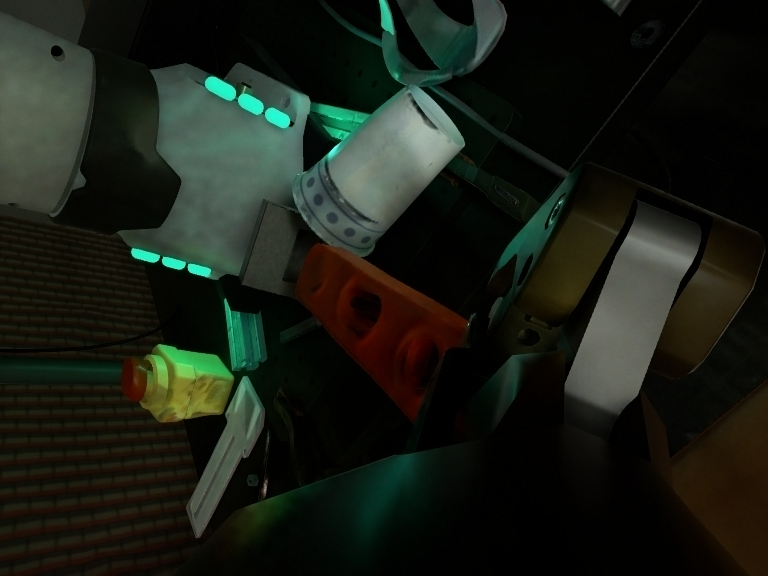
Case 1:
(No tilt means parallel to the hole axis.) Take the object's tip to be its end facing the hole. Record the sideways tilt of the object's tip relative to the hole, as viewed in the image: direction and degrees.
Left, 10°
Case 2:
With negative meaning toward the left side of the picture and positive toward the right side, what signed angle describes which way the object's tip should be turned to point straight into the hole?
+10°
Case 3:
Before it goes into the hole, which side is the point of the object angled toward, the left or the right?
It's angled toward the left.
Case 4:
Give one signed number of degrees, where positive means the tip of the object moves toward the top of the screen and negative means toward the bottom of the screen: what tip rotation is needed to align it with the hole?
-6
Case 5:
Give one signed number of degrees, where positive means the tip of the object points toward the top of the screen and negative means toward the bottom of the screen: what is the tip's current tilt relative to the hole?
6
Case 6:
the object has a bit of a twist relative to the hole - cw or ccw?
cw
